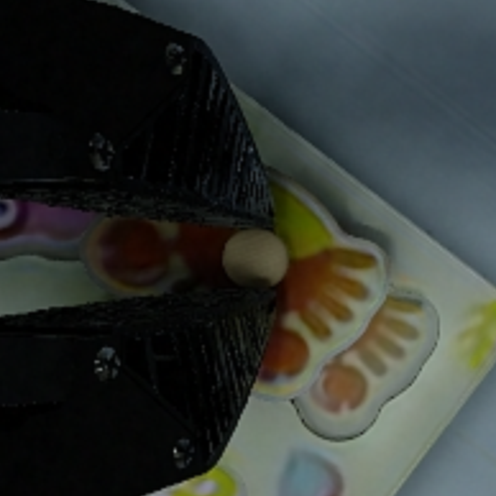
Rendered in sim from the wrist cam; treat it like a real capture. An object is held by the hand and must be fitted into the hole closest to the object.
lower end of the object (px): [242, 263]
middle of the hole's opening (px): [307, 320]
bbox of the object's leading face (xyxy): [81, 117, 388, 398]
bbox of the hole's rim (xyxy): [173, 193, 439, 439]
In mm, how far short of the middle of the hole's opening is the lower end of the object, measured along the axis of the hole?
Hard to tell when looking along the axis: about 15 to 41 mm. A side view would settle it.
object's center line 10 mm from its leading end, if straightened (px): [235, 264]
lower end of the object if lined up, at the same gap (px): [298, 329]
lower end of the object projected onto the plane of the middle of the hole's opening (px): [258, 260]
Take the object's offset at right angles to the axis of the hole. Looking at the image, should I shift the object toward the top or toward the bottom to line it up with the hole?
Shift it toward the bottom of the image.
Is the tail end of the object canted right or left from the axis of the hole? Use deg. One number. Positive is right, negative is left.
11
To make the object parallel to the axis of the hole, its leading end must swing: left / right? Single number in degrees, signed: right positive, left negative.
11
